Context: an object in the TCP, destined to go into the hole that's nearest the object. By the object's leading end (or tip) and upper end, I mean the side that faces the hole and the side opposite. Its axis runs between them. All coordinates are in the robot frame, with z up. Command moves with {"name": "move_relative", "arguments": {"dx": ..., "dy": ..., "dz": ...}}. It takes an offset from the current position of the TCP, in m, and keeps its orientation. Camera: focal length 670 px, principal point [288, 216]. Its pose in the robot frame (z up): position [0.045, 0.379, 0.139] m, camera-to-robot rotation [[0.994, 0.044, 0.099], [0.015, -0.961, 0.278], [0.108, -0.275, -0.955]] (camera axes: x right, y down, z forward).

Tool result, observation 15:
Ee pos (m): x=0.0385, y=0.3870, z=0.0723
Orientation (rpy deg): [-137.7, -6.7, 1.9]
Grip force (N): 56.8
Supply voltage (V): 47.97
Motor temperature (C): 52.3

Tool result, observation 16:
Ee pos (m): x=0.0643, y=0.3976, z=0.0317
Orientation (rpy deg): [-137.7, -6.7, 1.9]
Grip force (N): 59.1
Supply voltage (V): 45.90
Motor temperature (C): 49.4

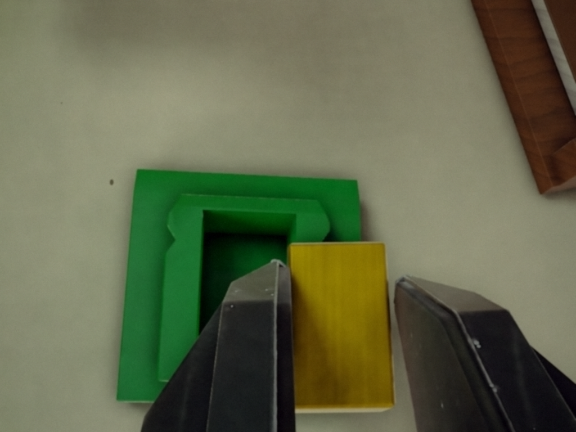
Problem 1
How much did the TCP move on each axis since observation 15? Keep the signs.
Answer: x=0.0258, y=0.0106, z=-0.0406

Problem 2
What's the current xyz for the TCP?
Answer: x=0.0643, y=0.3976, z=0.0317
